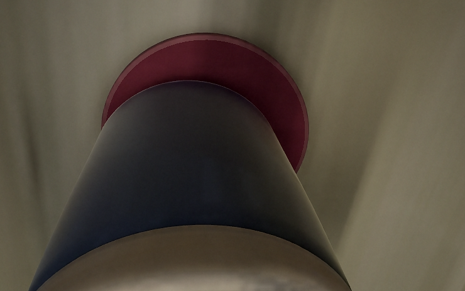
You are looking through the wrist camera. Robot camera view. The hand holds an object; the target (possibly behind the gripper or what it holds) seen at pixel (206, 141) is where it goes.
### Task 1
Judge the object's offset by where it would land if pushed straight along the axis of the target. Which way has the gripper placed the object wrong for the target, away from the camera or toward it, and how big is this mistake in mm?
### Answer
Away from the camera, 9.3 mm.
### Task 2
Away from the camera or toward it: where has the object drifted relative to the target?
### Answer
Away from it
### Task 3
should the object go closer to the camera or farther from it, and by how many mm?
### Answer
closer to the camera, 9.3 mm
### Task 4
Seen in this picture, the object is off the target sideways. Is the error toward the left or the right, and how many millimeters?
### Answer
Toward the left, 7.8 mm
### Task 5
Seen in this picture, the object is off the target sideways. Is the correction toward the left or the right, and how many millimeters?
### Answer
Toward the right, 7.8 mm
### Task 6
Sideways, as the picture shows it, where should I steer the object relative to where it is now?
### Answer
Further right
